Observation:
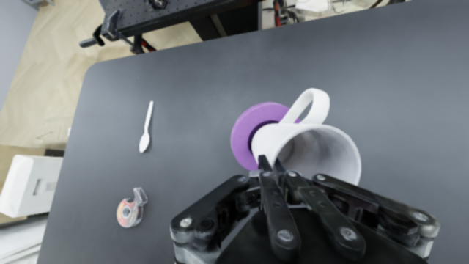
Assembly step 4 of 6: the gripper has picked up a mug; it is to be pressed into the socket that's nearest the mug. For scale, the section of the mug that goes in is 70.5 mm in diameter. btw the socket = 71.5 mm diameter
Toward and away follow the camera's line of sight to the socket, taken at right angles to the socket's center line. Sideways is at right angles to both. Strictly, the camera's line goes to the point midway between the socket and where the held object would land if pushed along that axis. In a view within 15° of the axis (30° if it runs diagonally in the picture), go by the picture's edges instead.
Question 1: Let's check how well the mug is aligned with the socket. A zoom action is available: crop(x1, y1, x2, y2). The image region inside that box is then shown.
crop(240, 80, 380, 220)
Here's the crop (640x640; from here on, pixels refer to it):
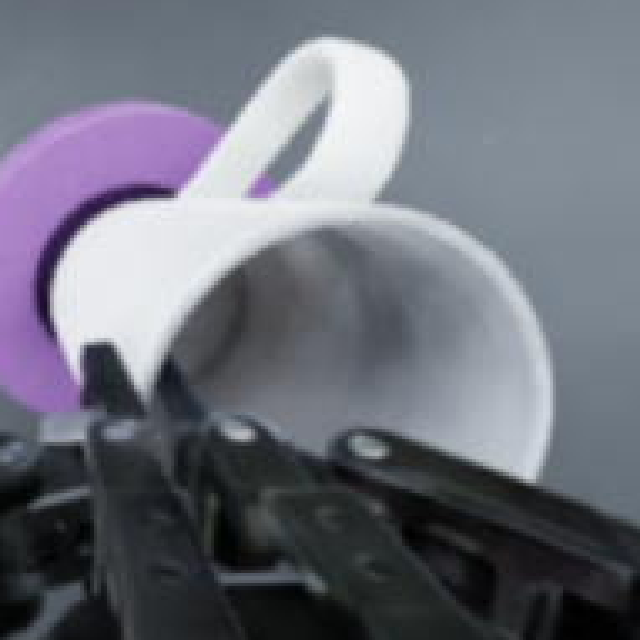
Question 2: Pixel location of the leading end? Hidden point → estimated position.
[148, 297]
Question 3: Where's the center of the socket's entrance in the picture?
[129, 279]
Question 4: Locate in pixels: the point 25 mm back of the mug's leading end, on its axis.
[171, 313]
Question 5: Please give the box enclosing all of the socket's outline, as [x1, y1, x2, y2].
[34, 184, 221, 365]
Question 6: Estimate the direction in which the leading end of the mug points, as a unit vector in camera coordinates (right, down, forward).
[-0.08, -0.12, 0.99]
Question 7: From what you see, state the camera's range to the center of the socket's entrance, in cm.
29.5 cm
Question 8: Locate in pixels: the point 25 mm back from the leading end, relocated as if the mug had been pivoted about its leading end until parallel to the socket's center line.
[178, 329]
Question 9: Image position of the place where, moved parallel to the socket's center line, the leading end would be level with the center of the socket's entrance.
[135, 284]
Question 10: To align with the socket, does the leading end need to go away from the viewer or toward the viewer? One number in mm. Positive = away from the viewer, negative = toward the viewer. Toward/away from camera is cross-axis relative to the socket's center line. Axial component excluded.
-3.3
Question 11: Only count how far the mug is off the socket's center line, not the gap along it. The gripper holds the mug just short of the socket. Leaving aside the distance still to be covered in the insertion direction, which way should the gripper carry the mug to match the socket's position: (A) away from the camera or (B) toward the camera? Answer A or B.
B
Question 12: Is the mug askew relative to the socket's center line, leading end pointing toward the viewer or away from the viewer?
away
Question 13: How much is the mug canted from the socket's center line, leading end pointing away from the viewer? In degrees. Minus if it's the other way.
14
